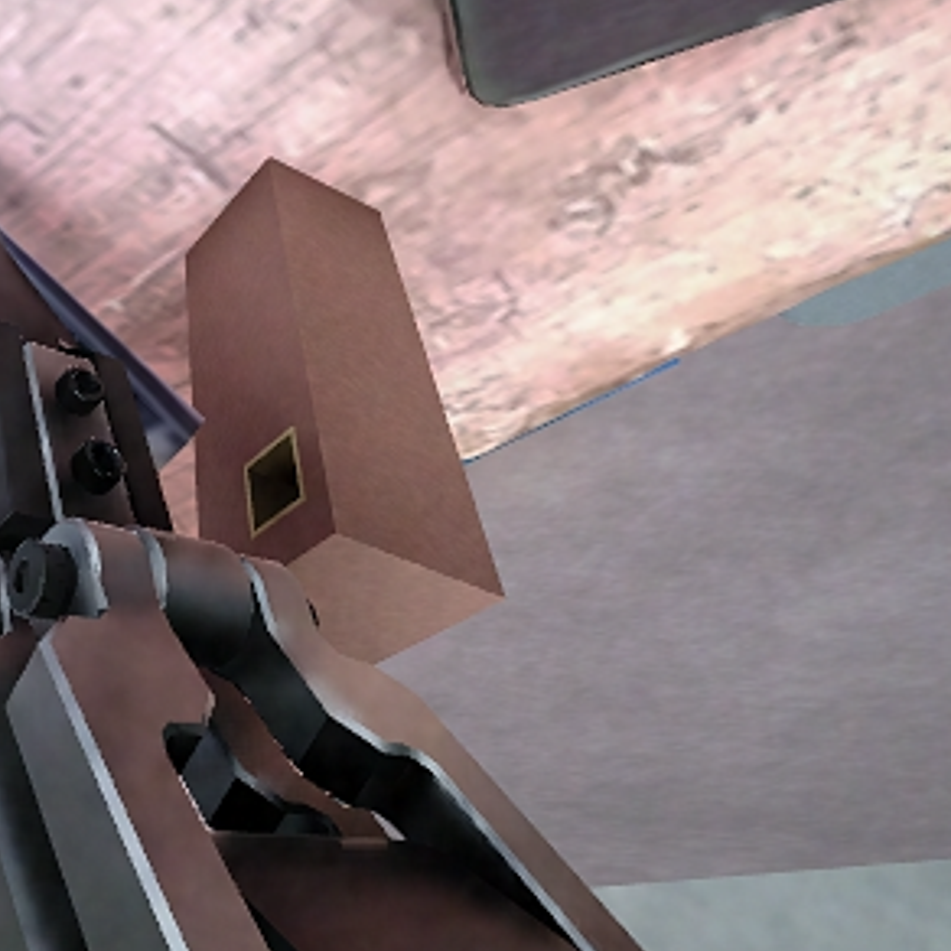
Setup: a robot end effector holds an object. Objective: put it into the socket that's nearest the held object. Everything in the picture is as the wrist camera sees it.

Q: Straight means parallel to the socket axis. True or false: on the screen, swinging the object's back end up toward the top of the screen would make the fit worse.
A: True
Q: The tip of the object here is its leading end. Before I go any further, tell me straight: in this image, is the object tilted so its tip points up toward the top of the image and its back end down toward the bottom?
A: No
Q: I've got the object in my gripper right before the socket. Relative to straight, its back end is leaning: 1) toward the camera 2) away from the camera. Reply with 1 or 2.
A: 2
